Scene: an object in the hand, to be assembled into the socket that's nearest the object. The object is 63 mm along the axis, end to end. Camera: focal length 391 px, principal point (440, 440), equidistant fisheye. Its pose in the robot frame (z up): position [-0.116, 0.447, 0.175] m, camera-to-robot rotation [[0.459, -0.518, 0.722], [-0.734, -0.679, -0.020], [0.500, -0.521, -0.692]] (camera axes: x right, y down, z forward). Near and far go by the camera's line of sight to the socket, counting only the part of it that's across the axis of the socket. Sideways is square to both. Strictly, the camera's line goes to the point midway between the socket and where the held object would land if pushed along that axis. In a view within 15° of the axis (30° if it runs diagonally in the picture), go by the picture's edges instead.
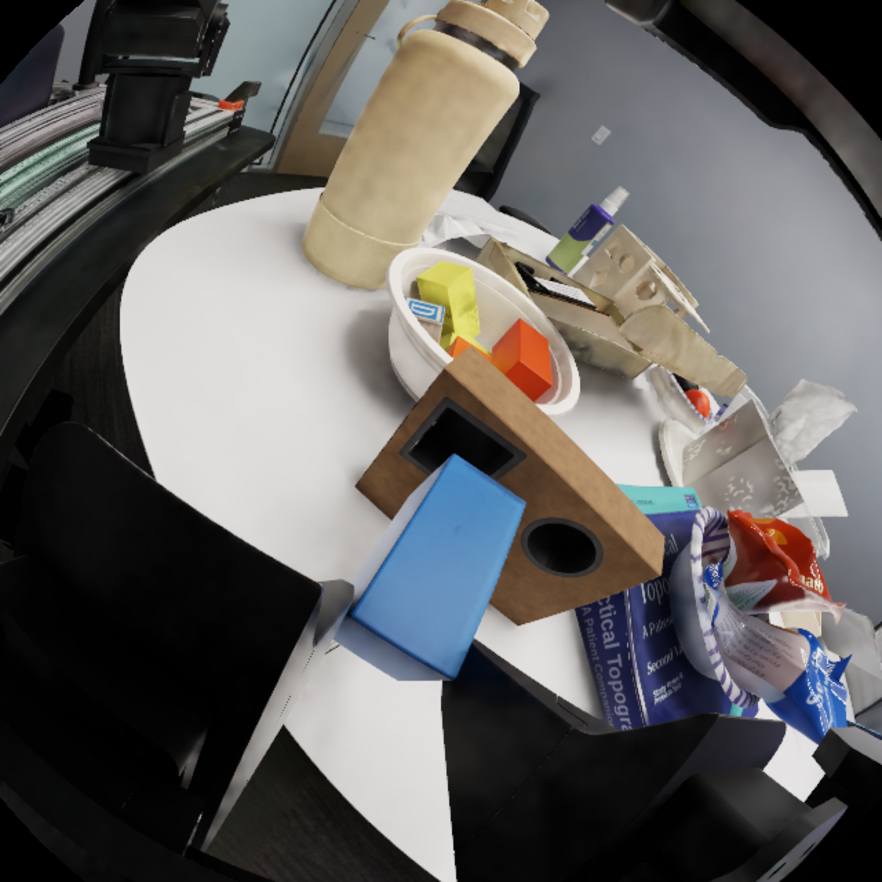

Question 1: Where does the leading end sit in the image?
(464, 497)

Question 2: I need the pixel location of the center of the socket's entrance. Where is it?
(456, 454)

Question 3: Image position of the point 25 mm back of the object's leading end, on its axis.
(435, 550)

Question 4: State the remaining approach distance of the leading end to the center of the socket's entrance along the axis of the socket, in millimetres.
20.1 mm

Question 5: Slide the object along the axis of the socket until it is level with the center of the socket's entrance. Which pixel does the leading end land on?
(486, 465)

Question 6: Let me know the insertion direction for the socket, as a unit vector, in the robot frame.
[1.00, 0.00, 0.00]

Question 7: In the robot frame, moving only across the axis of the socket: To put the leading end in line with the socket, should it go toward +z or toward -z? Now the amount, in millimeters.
6.3 mm -z

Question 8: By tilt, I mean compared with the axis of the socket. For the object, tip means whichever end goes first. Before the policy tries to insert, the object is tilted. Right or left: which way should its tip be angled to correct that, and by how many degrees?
Right, 4.2 degrees

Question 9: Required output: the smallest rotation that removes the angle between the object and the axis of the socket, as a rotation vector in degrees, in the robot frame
[0, 0, -4]
